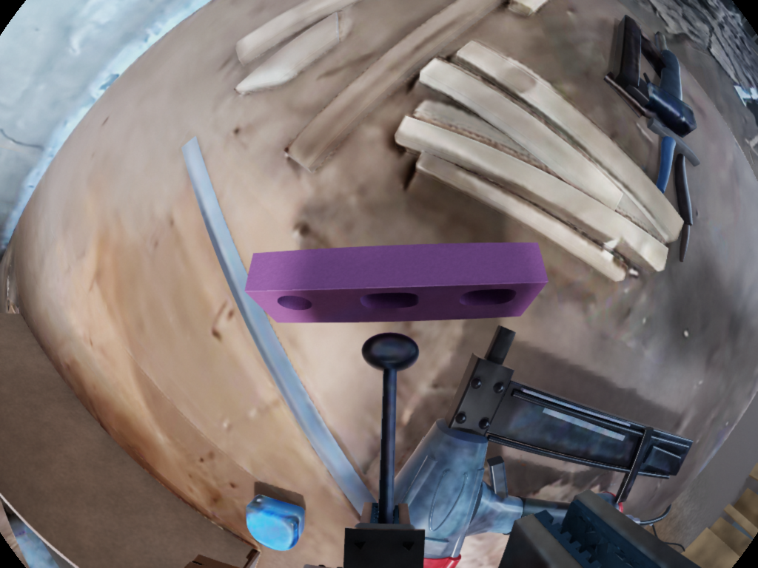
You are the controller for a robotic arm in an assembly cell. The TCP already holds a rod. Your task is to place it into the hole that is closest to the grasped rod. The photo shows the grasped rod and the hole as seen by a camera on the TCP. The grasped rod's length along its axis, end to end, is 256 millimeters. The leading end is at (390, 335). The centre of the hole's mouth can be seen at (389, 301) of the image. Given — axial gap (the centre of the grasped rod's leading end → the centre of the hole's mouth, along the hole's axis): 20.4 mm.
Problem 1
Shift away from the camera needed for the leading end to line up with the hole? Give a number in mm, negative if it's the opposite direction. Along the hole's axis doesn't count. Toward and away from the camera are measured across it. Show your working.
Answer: Leading end at (390, 335), hole at (389, 301)
Gap along the axis ≈ 20.4 mm
Pushed straight in, it lands at (390, 308)
Its miss has a component of 7.3 px farther from the camera
Scale that way ≈ 0.57 px/mm
Offset = 7.3 / 0.57 = 12.8 mm
Final answer: -12.8
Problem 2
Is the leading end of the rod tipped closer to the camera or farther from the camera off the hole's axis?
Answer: farther
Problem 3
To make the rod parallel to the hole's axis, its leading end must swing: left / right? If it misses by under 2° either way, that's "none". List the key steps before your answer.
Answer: Leading end at (390, 335)
50 mm back along its center line: (388, 405)
If it were straight, that would be at (390, 406)
The difference has a component of 1.8 px left
At about 1.54 px/mm, that's 1.8 / 1.54 = 1.2 mm
Its tail end leans asin(1.2 / 50) = 1° that way, so its leading end points right
Final answer: none
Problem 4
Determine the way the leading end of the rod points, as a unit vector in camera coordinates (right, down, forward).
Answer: [0.04, -0.85, 0.52]
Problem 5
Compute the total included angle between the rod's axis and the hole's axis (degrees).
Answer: 4
